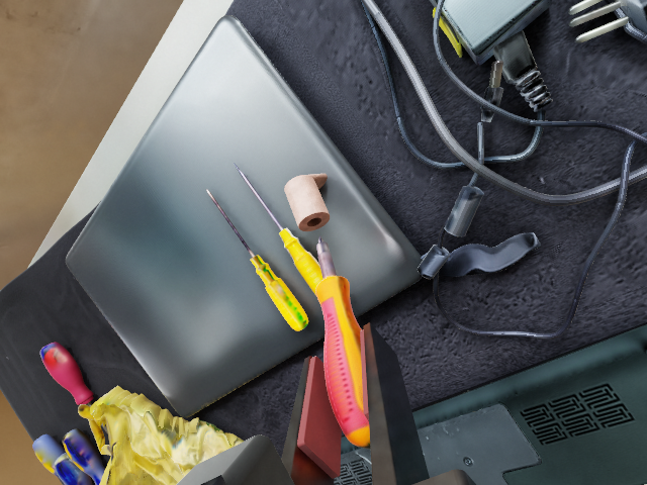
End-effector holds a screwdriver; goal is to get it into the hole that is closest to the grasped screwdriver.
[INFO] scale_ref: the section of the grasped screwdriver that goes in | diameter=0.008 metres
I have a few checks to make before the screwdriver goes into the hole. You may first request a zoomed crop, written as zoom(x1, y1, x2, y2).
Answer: zoom(250, 180, 360, 290)
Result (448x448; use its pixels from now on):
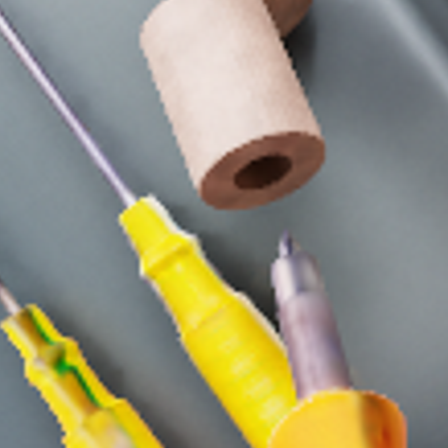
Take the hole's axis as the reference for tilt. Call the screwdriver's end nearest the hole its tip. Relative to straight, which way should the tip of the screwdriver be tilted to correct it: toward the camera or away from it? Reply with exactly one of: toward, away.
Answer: toward
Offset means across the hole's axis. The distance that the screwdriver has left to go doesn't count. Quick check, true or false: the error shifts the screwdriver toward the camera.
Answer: False
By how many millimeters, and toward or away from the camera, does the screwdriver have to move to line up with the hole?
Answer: 5.8 mm toward the camera.
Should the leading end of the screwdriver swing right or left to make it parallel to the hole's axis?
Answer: Left
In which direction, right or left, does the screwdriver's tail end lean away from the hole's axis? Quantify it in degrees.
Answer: 6 degrees left
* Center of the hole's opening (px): (263,172)
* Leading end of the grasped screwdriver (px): (285,230)
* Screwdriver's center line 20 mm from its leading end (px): (310,329)
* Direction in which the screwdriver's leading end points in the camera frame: [-0.18, -0.72, 0.67]
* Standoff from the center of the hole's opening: 7.7 mm
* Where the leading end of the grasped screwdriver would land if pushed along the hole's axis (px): (268,189)
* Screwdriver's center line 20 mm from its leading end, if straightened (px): (331,343)
